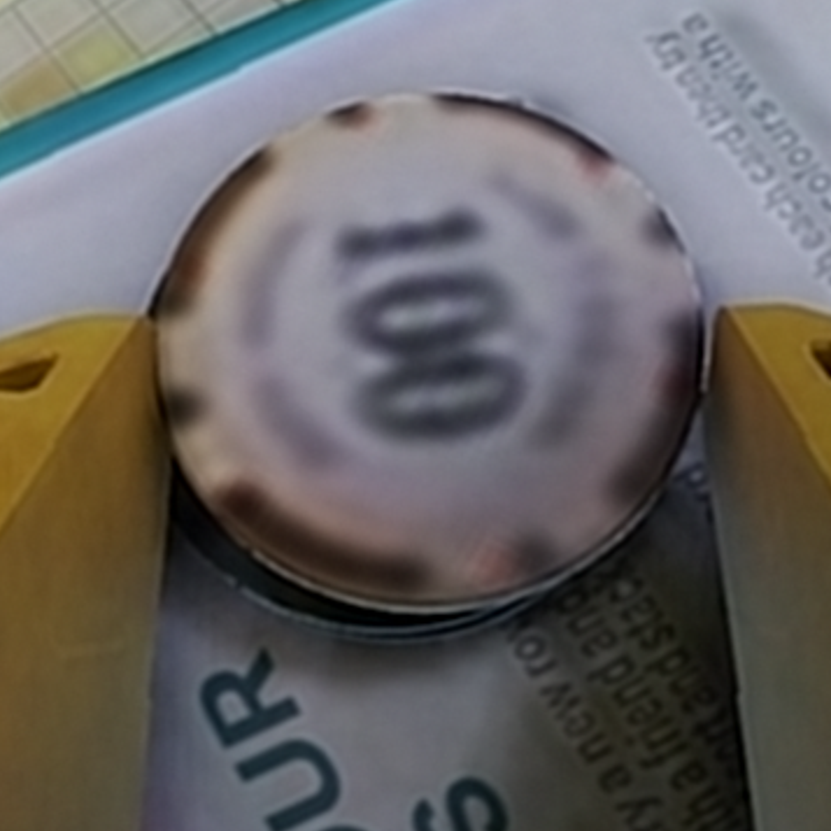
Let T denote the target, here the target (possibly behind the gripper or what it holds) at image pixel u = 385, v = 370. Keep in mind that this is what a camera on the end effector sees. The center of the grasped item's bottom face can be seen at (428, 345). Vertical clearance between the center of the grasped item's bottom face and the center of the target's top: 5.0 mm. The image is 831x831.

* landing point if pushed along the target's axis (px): (430, 367)
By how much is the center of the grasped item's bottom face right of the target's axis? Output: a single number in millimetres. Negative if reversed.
+3.5
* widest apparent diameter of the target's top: 515 px
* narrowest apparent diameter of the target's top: 481 px
